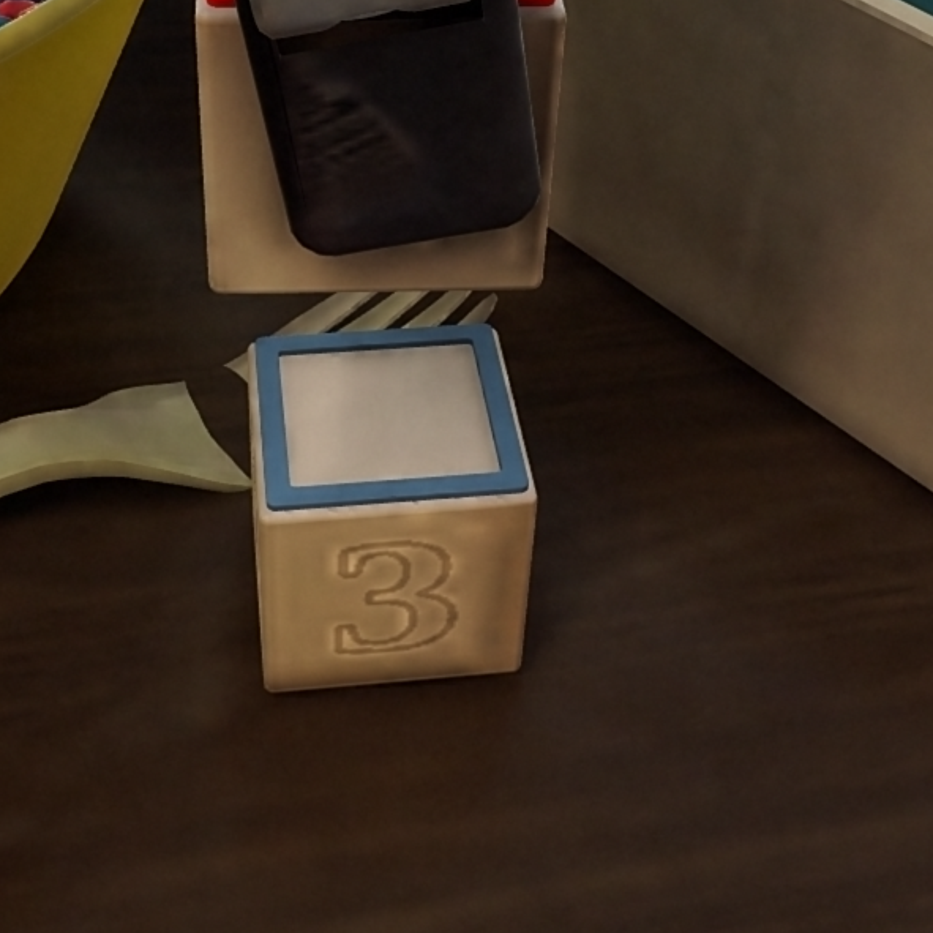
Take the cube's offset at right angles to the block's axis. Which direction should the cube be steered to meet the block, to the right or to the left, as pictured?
It should be steered to the right.

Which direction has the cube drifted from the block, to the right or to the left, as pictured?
It has drifted to the left.

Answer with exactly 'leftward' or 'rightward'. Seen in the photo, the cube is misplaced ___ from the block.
leftward

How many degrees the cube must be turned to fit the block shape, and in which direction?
3° counterclockwise

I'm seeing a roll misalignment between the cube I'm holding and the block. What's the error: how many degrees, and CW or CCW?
3° CW

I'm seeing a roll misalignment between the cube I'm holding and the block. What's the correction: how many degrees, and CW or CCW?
3° CCW

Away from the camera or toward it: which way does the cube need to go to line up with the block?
away
